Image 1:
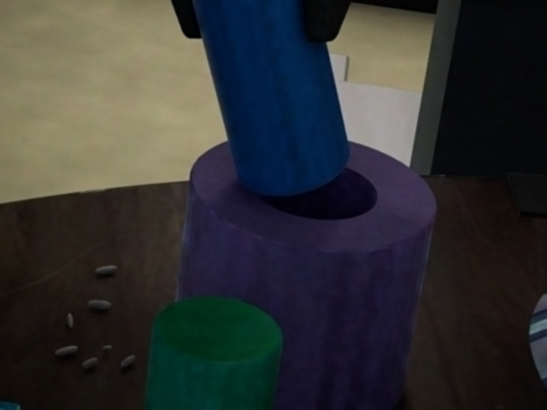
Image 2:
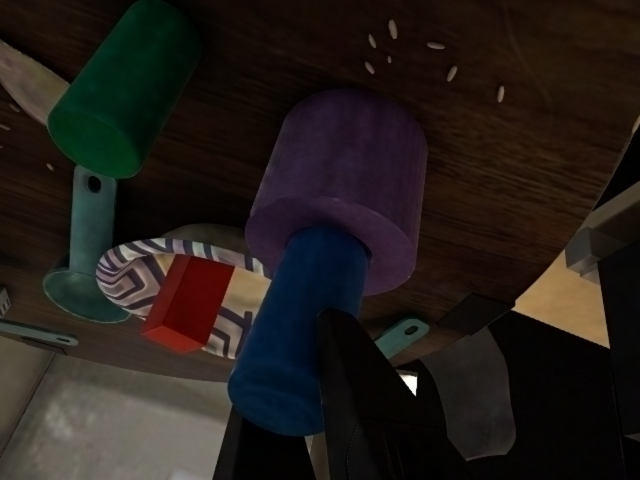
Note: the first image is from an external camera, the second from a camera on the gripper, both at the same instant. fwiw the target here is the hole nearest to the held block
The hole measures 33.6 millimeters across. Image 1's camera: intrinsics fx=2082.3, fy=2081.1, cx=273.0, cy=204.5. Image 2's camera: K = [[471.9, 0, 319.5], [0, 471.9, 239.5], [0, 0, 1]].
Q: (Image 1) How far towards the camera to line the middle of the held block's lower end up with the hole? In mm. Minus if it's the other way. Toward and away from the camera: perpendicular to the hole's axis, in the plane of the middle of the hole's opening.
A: -1.6
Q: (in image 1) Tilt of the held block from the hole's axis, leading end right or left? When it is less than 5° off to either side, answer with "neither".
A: right
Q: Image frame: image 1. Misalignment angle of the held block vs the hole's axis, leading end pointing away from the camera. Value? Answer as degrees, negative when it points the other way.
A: 7
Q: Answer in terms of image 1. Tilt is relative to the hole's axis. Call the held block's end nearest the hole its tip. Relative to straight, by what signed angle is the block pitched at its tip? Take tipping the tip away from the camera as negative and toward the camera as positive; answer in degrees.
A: -7°
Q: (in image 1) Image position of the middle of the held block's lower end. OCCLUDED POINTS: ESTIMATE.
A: [293, 164]
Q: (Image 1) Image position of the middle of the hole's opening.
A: [313, 188]
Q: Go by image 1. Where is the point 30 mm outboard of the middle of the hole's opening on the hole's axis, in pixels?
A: [329, 83]
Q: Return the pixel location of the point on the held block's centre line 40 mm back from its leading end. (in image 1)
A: [261, 31]
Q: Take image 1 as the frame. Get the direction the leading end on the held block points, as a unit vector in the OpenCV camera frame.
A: [0.21, 0.81, 0.54]
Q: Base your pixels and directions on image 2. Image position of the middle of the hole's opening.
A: [328, 253]
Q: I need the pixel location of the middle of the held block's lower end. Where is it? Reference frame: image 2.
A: [326, 260]
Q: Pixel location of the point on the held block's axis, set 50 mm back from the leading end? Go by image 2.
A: [293, 371]
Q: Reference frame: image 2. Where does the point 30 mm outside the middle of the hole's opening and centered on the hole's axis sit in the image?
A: [310, 326]
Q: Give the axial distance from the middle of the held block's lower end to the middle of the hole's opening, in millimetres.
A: 6.7 mm
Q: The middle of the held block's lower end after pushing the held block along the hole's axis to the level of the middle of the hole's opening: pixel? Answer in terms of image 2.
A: [329, 245]
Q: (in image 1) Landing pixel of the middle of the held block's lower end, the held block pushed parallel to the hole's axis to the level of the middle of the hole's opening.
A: [290, 187]
